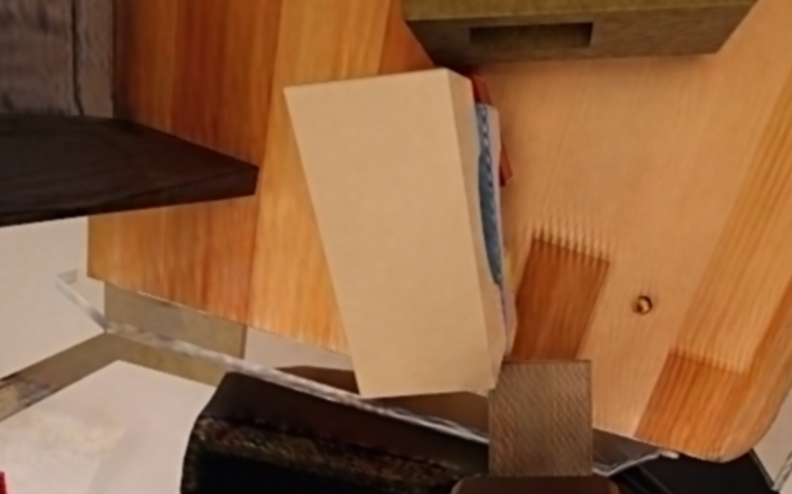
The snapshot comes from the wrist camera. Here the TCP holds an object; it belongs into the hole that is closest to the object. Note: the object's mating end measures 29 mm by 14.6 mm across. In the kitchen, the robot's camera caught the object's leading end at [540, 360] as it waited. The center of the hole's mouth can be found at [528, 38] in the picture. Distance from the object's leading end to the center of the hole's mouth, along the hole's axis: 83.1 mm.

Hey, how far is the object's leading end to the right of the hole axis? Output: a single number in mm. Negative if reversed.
0

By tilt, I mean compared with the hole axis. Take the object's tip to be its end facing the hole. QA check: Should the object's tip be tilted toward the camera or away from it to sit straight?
The tip should be tilted 9° toward the camera.

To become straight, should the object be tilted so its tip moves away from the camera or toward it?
It should be tilted so its tip moves toward the camera.

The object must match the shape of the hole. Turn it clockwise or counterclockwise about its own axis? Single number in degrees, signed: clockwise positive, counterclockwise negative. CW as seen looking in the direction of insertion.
-2

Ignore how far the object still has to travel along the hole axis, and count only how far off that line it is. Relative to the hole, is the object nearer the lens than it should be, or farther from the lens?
Farther

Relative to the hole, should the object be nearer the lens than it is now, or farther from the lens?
Nearer

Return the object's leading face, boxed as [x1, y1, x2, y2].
[487, 359, 591, 362]

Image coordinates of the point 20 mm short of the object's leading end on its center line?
[541, 429]

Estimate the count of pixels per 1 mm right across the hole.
4.0

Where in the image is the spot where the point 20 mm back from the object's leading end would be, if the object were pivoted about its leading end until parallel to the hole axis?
[542, 426]

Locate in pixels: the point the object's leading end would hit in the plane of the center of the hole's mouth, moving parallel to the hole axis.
[528, 47]
